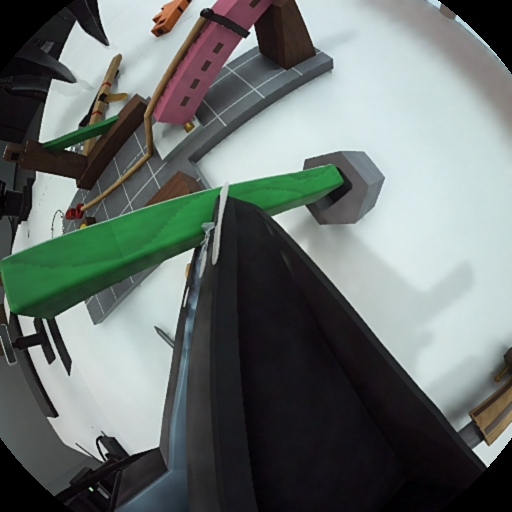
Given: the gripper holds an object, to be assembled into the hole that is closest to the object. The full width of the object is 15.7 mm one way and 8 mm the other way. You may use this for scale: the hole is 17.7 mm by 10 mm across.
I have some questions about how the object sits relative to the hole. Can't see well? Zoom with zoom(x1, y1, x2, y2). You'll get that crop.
zoom(230, 120, 380, 270)
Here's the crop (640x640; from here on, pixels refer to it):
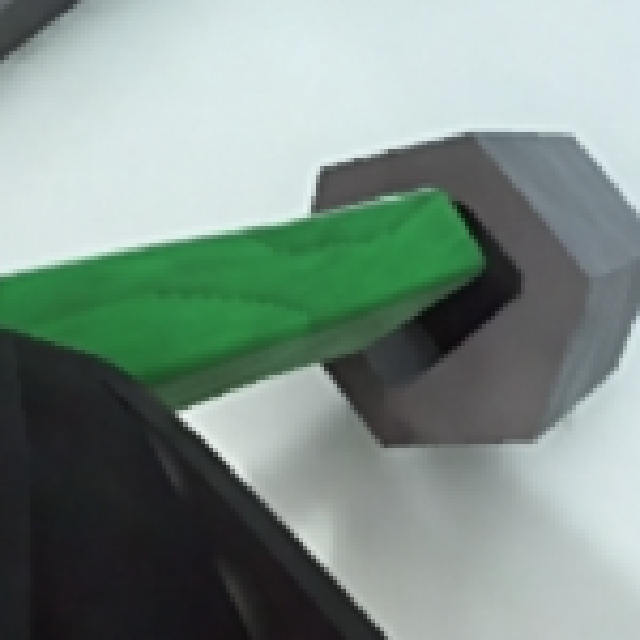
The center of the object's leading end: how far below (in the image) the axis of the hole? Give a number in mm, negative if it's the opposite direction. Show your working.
Leading end at (399, 270), hole at (425, 299)
Gap along the axis ≈ 5.1 mm
Pushed straight in, it lands at (424, 263)
Its miss has a component of 34.4 px toward the top of the picture
Scale that way ≈ 11.31 px/mm
Offset = 34.4 / 11.31 = 3.0 mm
Final answer: -3.0
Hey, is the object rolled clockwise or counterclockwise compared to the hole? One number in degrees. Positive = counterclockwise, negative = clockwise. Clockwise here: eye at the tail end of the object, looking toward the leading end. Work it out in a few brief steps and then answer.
Across its leading end, its midline runs from (374, 230) to (423, 312)
Matched to the hole, that would run from (370, 234) to (428, 308)
So it's rolled about 8° clockwise
Final answer: -8
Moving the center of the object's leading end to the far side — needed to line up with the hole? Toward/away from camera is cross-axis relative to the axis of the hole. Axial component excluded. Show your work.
Leading end at (399, 270), hole at (425, 299)
Gap along the axis ≈ 5.1 mm
Pushed straight in, it lands at (424, 263)
Its miss has a component of 10.5 px to the near side
Scale that way ≈ 9.9 px/mm
Offset = 10.5 / 9.9 = 1.1 mm
Final answer: Yes
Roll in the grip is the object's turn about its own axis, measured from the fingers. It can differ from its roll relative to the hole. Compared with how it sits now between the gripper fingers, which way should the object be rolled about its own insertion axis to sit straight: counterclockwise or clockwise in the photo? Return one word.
counterclockwise
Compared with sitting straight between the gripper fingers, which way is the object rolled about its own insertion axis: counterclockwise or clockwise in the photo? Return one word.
clockwise
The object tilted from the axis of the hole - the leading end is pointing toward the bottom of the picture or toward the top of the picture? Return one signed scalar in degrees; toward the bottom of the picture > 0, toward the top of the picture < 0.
+1
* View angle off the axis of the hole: 27°
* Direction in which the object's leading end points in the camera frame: [0.70, -0.37, 0.61]
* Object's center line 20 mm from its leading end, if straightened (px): (266, 311)
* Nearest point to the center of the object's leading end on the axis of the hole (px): (401, 308)
